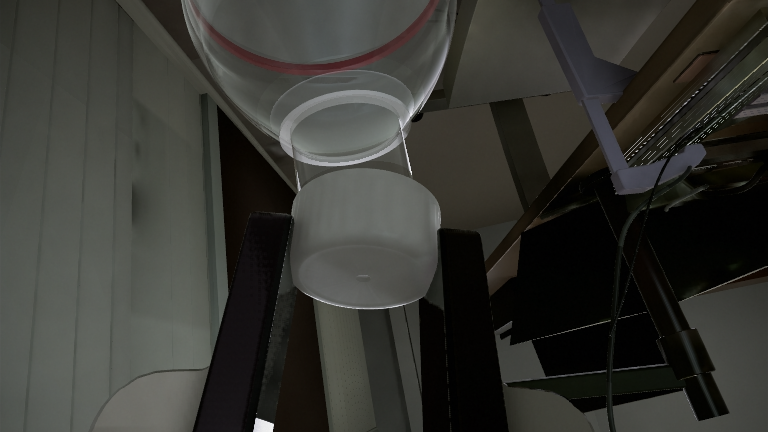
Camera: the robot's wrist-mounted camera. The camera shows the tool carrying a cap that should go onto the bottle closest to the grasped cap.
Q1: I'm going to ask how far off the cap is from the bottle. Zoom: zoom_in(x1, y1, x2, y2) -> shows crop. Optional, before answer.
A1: zoom_in(110, 0, 530, 420)
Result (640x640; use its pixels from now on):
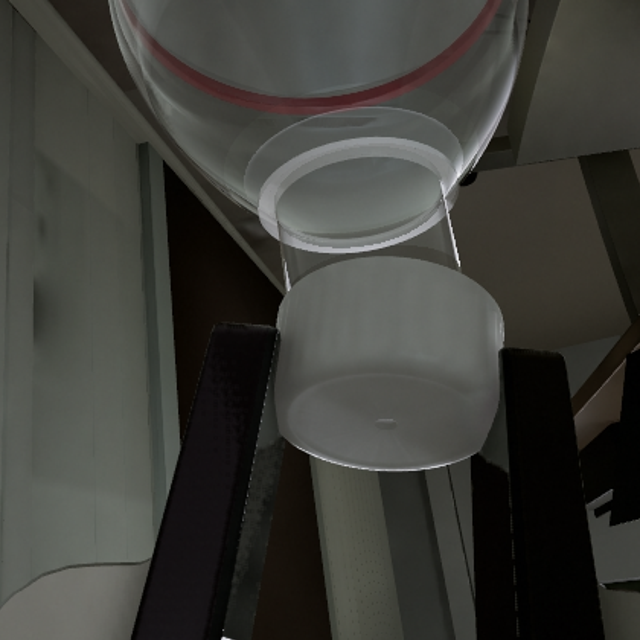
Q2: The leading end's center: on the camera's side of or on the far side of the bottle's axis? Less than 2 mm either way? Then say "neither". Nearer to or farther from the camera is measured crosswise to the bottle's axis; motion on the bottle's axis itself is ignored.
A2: Camera's side
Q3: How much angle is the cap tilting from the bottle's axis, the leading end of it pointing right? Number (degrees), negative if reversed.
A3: +11
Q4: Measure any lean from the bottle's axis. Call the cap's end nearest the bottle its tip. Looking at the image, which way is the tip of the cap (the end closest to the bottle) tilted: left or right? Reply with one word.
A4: right
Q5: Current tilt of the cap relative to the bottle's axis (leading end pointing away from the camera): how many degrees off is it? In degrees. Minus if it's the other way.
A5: +15
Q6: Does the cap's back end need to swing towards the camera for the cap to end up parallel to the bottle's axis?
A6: No
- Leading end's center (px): (390, 331)
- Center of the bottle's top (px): (361, 207)
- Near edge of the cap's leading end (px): (385, 256)
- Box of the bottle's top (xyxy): [258, 145, 460, 255]
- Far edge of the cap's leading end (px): (395, 388)
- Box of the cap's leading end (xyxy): [277, 256, 503, 388]
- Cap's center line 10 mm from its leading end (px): (387, 402)
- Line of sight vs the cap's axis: 55°
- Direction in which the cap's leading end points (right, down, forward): [0.02, -0.81, 0.58]
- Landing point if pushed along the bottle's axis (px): (364, 179)
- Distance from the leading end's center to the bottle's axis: 7.0 mm
